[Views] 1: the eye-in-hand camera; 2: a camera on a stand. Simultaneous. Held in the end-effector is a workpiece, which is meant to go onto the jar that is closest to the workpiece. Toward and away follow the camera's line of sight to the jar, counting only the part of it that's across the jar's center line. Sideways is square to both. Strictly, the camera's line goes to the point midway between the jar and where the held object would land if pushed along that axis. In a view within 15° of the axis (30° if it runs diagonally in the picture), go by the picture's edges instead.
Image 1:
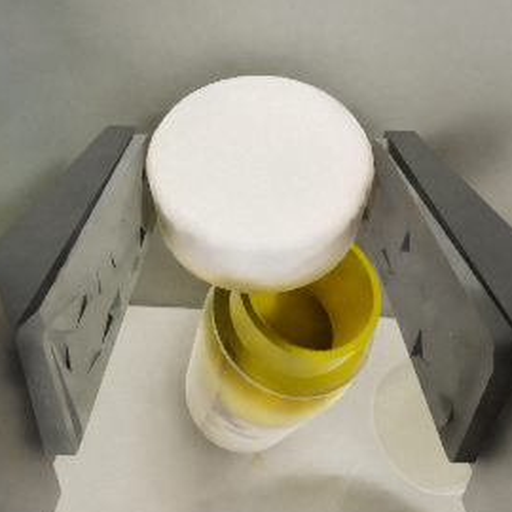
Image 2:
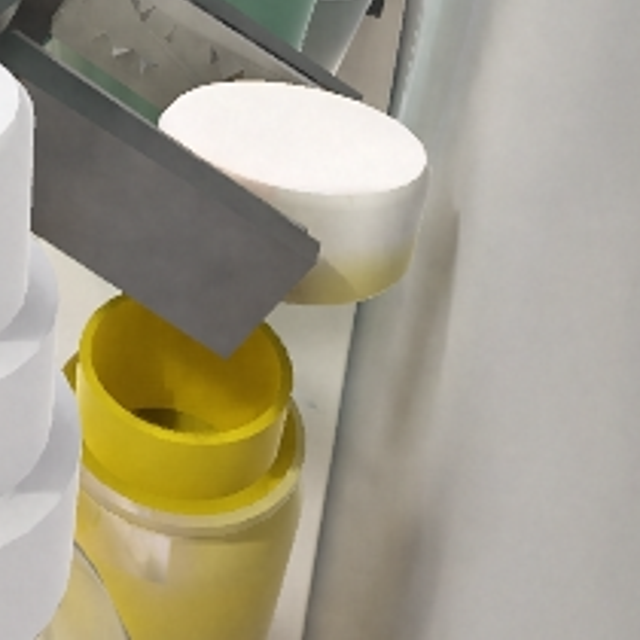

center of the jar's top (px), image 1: [310, 283]
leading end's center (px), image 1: [258, 204]
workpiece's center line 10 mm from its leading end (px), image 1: [259, 164]
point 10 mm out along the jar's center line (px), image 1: [328, 257]
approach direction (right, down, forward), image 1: [-0.18, 0.61, 0.78]
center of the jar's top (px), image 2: [184, 358]
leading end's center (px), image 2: [272, 233]
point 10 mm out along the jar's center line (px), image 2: [193, 300]
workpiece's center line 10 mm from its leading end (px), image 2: [287, 161]
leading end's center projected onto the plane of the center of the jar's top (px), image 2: [257, 310]
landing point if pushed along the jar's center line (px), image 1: [244, 244]
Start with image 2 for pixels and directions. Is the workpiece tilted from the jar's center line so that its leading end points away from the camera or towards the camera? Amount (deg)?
towards, 10°
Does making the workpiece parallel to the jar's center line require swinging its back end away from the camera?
no
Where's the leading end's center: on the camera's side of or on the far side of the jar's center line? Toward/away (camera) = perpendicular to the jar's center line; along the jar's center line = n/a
far side
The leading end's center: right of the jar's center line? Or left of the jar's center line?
right
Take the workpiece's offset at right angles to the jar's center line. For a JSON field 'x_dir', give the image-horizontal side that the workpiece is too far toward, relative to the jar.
right
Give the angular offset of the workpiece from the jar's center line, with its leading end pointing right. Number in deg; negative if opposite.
-1
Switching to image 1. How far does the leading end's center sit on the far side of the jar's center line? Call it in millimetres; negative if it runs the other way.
0.9
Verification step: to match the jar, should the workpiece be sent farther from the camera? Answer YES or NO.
NO
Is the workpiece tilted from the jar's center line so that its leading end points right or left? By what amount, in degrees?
right, 9°
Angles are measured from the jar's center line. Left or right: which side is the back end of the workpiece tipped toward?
Left
